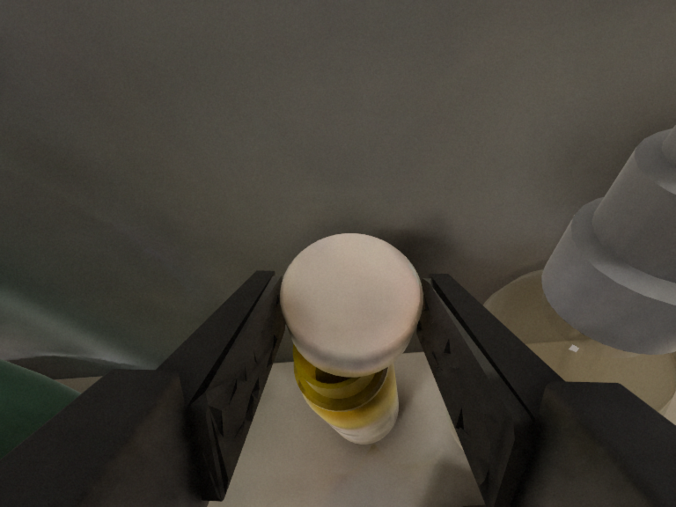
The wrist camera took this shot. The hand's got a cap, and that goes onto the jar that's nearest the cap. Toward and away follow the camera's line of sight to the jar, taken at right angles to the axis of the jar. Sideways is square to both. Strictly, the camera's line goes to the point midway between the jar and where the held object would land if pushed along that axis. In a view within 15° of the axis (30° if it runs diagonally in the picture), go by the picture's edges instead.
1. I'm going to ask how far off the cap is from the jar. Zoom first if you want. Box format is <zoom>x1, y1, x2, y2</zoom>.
<zoom>220, 200, 480, 460</zoom>
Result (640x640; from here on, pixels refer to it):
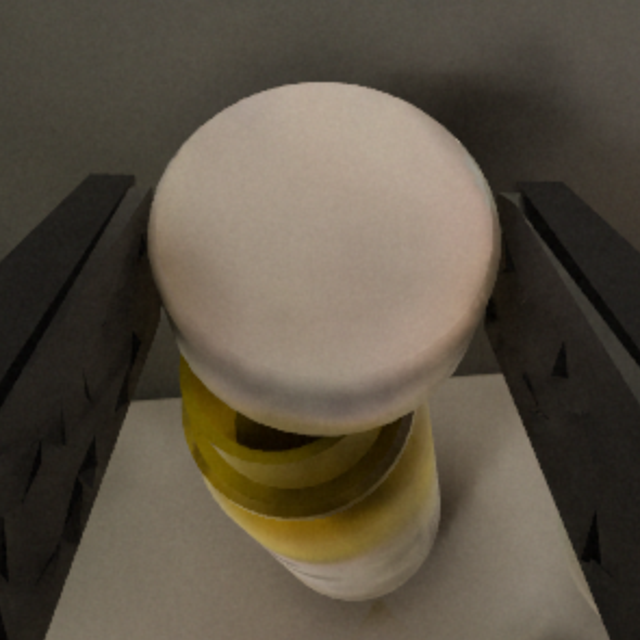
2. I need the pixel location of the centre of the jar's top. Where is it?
[279, 353]
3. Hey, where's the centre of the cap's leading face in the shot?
[320, 277]
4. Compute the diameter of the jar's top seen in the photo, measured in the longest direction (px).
213 px
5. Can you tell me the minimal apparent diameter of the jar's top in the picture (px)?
193 px
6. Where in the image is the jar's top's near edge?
[317, 454]
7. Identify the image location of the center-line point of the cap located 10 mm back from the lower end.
[322, 230]
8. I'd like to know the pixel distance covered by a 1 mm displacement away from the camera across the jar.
7.5
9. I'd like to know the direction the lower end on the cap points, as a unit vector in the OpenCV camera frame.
[0.02, 0.59, 0.81]
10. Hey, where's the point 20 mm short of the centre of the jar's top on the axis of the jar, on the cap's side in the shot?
[240, 275]
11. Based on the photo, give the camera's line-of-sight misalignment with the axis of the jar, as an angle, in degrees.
26 degrees
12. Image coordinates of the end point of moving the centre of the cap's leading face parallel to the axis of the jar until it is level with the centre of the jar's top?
[345, 351]
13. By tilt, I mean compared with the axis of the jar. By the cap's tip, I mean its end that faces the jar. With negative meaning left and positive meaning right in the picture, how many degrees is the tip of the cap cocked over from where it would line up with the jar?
-8°
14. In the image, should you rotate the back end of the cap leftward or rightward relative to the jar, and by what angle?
Leftward, 8°
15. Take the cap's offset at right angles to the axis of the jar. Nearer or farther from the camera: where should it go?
farther
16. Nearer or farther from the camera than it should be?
nearer
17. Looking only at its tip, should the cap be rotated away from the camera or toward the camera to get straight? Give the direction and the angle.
Toward the camera, 8°
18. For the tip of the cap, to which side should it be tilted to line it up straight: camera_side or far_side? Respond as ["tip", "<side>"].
["tip", "camera_side"]
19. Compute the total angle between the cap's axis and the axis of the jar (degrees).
11 degrees
